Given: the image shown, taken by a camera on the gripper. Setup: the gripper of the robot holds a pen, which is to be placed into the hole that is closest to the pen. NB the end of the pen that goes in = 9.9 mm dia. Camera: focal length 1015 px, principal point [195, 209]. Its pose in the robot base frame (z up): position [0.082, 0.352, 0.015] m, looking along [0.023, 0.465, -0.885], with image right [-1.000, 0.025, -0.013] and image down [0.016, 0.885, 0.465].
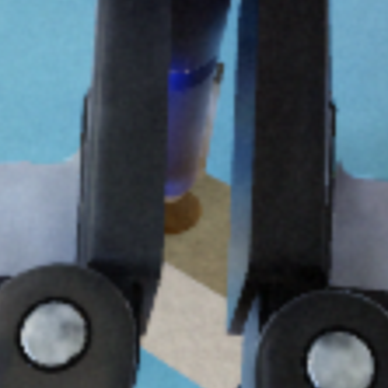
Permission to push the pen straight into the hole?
Not yet. Swing the pen's back end 26 degrees away from the viewer, pivoting on its leading end. Then slide it straight in.

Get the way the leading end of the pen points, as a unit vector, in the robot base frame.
[0.09, 0.69, -0.72]

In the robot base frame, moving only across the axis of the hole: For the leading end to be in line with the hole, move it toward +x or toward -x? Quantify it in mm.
0 mm

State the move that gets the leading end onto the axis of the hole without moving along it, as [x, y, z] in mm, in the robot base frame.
[-0.3, 0.0, 0.0]

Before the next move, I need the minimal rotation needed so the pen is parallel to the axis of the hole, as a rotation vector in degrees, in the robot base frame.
[26, -1, 3]
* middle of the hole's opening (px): [168, 209]
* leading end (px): [167, 185]
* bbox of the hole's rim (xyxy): [135, 185, 201, 235]
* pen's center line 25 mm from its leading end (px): [172, 134]
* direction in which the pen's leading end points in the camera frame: [-0.06, 0.28, 0.96]
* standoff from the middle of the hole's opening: 6 mm
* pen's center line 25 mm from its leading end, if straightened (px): [167, 71]
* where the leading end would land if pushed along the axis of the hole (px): [167, 209]
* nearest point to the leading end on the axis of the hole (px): [168, 185]
